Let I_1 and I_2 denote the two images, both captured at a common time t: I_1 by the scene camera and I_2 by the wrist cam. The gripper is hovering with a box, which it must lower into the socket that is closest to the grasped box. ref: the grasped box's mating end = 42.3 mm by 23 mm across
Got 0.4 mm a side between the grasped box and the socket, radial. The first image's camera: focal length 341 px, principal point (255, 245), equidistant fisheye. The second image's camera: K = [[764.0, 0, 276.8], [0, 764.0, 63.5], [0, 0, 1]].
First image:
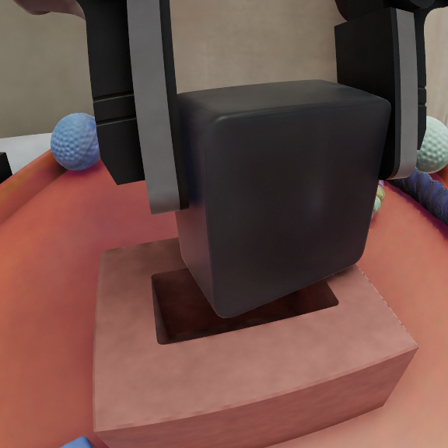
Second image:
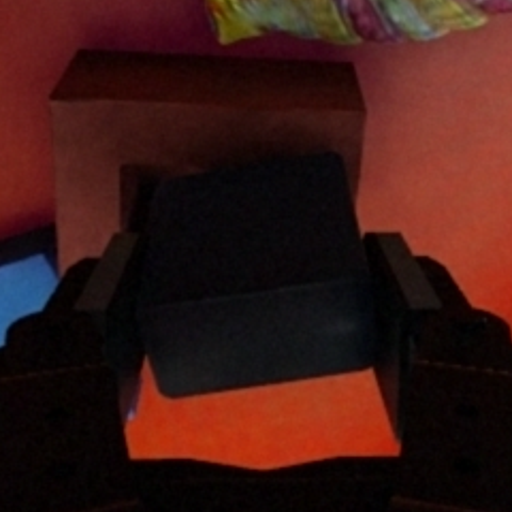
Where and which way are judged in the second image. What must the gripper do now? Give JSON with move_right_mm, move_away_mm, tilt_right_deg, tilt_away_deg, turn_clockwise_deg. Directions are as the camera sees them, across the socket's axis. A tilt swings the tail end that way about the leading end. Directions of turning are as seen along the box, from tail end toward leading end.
{"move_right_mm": -10.0, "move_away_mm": 4.5, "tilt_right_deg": -1, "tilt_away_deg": -1, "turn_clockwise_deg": 13}

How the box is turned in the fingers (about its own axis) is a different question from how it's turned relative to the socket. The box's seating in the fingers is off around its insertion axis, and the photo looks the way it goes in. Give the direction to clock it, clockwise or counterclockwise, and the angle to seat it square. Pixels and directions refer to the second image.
clockwise, 11°

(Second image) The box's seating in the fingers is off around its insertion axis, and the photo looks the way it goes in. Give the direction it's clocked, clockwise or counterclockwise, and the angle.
counterclockwise, 11°
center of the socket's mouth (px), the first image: (240, 290)
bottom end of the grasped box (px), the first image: (274, 264)
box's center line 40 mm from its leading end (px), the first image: (284, 106)
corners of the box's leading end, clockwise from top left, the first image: (184, 263), (309, 221), (360, 264), (222, 324)
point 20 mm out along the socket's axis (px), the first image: (238, 221)
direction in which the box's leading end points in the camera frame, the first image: [-0.02, 0.79, 0.61]
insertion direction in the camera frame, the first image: [0.00, 0.80, 0.60]
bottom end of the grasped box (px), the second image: (257, 204)
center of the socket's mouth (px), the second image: (213, 213)
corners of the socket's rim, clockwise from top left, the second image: (118, 163), (309, 171), (302, 258), (120, 251)
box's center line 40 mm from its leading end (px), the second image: (258, 329)
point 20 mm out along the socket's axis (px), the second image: (207, 266)
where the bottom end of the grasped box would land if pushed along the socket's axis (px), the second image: (257, 199)
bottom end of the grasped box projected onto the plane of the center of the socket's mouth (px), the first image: (273, 271)
